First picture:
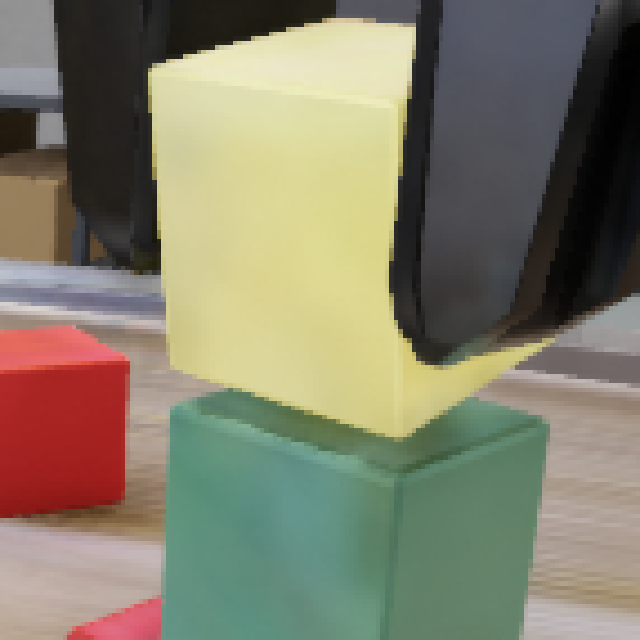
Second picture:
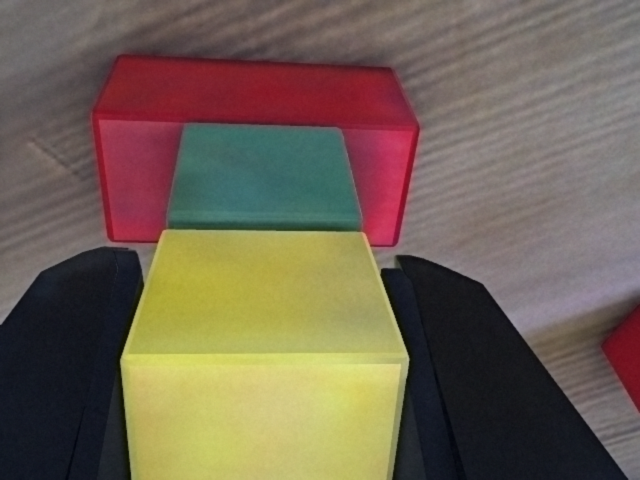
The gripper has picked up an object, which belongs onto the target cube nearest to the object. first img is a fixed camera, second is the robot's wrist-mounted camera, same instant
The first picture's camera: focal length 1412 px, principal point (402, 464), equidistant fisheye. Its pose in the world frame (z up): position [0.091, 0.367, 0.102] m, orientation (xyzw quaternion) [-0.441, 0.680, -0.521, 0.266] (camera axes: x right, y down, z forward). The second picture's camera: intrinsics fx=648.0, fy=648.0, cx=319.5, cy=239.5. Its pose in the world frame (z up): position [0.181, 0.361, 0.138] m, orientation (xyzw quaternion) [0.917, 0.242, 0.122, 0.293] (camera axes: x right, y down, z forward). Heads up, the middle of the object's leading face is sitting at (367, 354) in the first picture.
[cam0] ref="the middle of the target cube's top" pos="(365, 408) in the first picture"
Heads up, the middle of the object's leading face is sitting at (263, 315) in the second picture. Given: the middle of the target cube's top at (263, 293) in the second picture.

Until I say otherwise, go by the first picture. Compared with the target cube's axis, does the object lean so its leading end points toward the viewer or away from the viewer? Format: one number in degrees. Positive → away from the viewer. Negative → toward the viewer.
10

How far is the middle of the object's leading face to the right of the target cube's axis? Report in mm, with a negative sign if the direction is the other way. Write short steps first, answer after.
Leading end at (367, 354), target cube at (365, 408)
Gap along the axis ≈ 5.9 mm
Pushed straight on, it lands at (362, 409)
Its miss has a component of 2.8 px to the left
Scale that way ≈ 9.74 px/mm
Offset = 2.8 / 9.74 = 0.3 mm
So: -0.3

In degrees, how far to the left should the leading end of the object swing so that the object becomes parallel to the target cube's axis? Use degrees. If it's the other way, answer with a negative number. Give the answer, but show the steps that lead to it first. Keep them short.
Leading end at (367, 354)
30 mm back along its center line: (362, 60)
If it were straight, that would be at (396, 55)
The difference has a component of 32.4 px to the left
At about 10.48 px/mm, that's 32.4 / 10.48 = 3.1 mm
Its back end leans asin(3.1 / 30) = 6° that way, so its leading end points to the right
So: 6

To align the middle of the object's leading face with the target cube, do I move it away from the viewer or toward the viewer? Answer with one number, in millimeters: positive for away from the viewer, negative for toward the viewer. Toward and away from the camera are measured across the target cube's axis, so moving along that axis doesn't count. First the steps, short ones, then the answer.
The first picture: leading end at (367, 354), target cube at (365, 408)
The second picture: leading end at (263, 315), target cube at (263, 293)
Let g be the gap along the axis, d the offset away from the first picture's camera, and s the offset to the right in the first picture
s ≈ -0.3 mm
In the first picture it looks 5.5 mm out along the axis: 0.96 g + 0.28 d = 5.5
In the second picture it looks -0.1 mm across the axis (right is positive): 0.54 d - 0.84 s = -0.1
Solving: g = 5.9 mm, d = -0.7 mm
So: 0.7

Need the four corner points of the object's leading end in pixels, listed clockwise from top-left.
(167, 370), (341, 284), (561, 339), (401, 444)

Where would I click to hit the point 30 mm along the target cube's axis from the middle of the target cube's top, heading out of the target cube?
(393, 114)

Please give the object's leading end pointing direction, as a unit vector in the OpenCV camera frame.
[0.01, 0.88, 0.47]

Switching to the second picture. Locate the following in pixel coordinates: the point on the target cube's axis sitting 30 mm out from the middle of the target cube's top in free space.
(267, 457)

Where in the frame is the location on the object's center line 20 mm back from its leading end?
(264, 402)

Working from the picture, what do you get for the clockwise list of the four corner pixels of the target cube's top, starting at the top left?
(163, 215), (365, 218), (345, 357), (175, 358)

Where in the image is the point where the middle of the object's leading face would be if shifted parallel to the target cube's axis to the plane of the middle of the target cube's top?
(263, 290)
